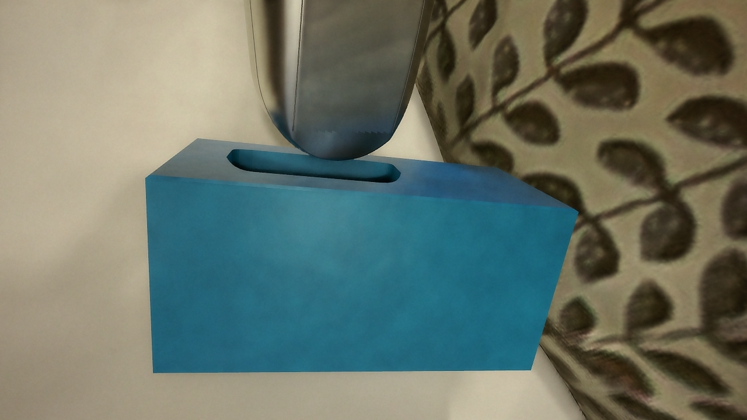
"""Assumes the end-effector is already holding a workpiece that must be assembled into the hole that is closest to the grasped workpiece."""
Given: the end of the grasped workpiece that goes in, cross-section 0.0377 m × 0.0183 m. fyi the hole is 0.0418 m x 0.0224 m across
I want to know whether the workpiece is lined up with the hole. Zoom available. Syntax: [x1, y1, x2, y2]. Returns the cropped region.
[180, 0, 530, 350]
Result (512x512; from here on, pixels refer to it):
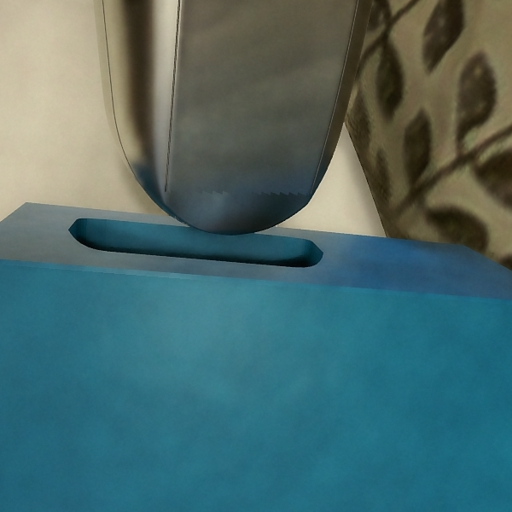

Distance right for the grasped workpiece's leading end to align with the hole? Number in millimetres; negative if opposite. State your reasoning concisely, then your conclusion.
Leading end at [221, 226], hole at [201, 242]
Gap along the axis ≈ 3.0 mm
Pushed straight in, it lands at [220, 245]
Its miss has a component of 19.1 px right
Scale that way ≈ 6.15 px/mm
Offset = 19.1 / 6.15 = 3.1 mm
Answer: -3.1

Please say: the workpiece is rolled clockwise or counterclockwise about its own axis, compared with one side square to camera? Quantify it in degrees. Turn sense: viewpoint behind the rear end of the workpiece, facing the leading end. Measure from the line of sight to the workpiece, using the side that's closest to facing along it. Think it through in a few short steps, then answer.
Across its leading end, its midline runs from [178, 227] to [262, 226]
Square to the camera, that would run from [176, 221] to [266, 231]
So it's rolled about 23° counterclockwise
Answer: 23° counterclockwise

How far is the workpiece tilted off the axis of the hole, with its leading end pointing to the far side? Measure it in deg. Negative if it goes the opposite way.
6

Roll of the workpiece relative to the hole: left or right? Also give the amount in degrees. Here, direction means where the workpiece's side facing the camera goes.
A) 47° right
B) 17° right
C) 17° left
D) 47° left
B

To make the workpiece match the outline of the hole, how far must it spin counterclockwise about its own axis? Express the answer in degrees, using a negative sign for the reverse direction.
-17

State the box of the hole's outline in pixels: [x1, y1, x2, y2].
[70, 218, 323, 267]

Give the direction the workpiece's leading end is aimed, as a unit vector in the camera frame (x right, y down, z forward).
[-0.13, 0.91, 0.40]

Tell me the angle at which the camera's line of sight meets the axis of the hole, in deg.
77

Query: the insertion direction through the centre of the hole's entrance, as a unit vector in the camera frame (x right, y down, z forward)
[-0.13, 0.94, 0.31]

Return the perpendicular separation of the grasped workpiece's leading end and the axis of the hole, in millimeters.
3.2
